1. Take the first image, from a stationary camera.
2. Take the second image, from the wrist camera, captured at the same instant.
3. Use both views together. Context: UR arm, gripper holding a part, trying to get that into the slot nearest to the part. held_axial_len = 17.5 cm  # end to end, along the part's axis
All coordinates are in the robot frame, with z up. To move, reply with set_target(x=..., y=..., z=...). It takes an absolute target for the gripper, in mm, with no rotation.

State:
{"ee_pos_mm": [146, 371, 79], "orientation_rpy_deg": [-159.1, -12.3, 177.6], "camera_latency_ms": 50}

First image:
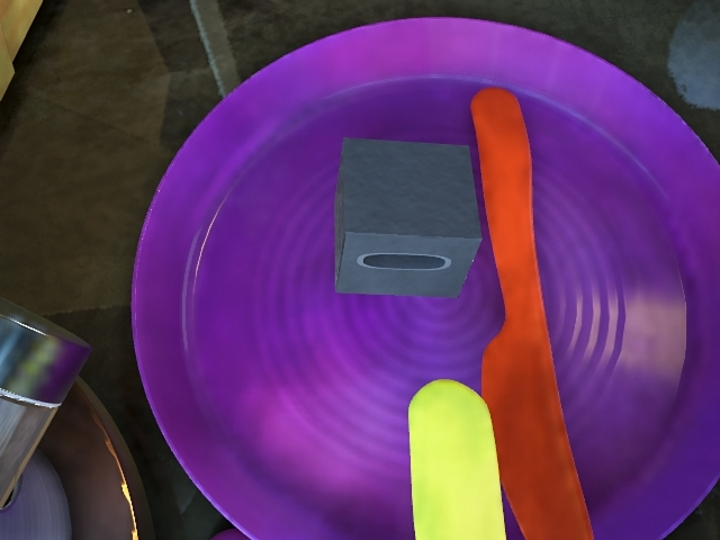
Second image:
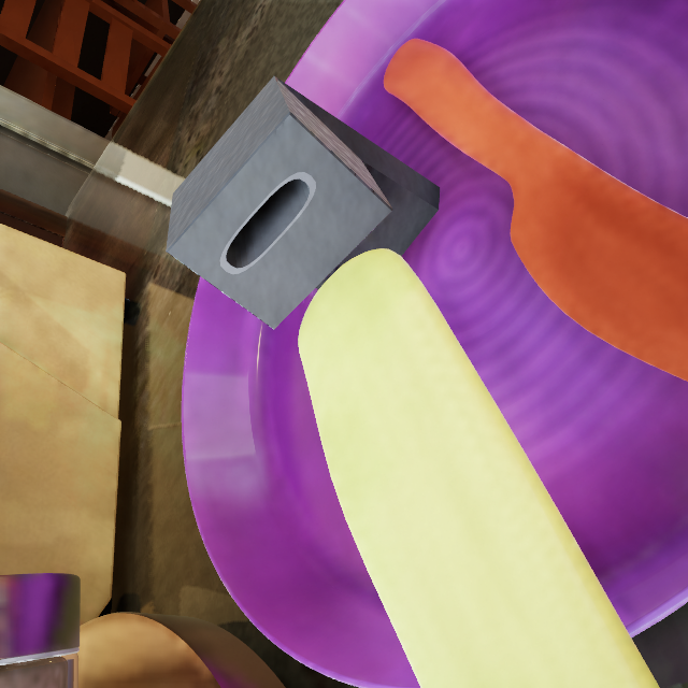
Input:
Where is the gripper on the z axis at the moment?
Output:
79

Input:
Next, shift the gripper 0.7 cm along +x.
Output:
set_target(x=153, y=371, z=79)

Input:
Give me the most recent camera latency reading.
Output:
50 ms
